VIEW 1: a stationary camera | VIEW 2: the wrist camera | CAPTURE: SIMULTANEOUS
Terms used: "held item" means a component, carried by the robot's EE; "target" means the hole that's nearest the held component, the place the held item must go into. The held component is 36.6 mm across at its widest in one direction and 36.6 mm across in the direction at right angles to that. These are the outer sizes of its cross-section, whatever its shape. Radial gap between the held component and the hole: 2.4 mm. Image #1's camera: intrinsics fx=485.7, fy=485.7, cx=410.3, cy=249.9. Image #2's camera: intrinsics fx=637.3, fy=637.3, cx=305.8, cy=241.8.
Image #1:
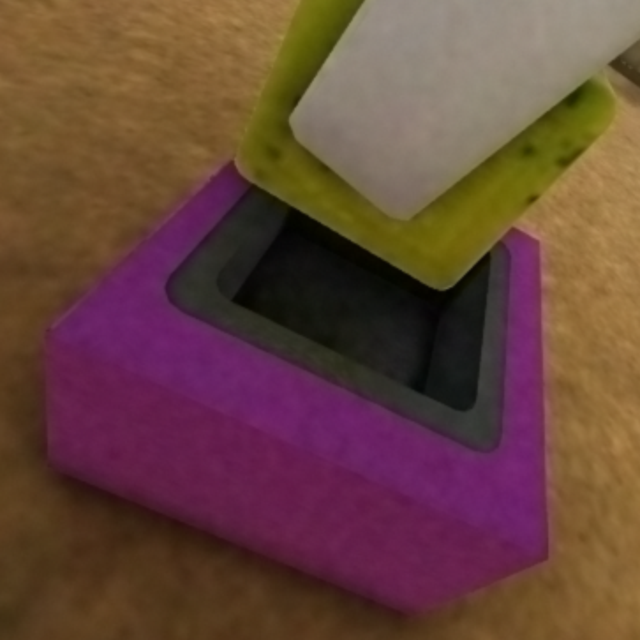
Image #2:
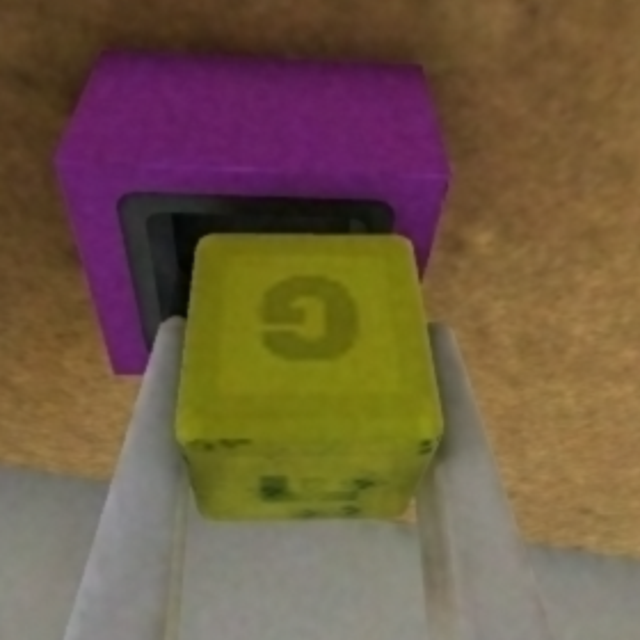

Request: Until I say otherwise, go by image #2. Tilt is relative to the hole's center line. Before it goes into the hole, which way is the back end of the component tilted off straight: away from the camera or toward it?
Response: The back end is tilted 5° away from the camera.
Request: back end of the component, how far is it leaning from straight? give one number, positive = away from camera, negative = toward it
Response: +5°
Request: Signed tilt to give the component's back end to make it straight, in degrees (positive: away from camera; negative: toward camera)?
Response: -5°
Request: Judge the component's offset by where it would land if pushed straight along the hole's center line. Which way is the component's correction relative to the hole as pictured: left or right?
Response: Left
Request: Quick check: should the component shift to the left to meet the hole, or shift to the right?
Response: It should shift to the left.
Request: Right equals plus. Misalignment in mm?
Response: 8.9 mm
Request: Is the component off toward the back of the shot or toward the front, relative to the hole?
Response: Toward the front
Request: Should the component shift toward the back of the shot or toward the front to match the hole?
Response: Toward the back
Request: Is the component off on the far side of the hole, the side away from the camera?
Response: No
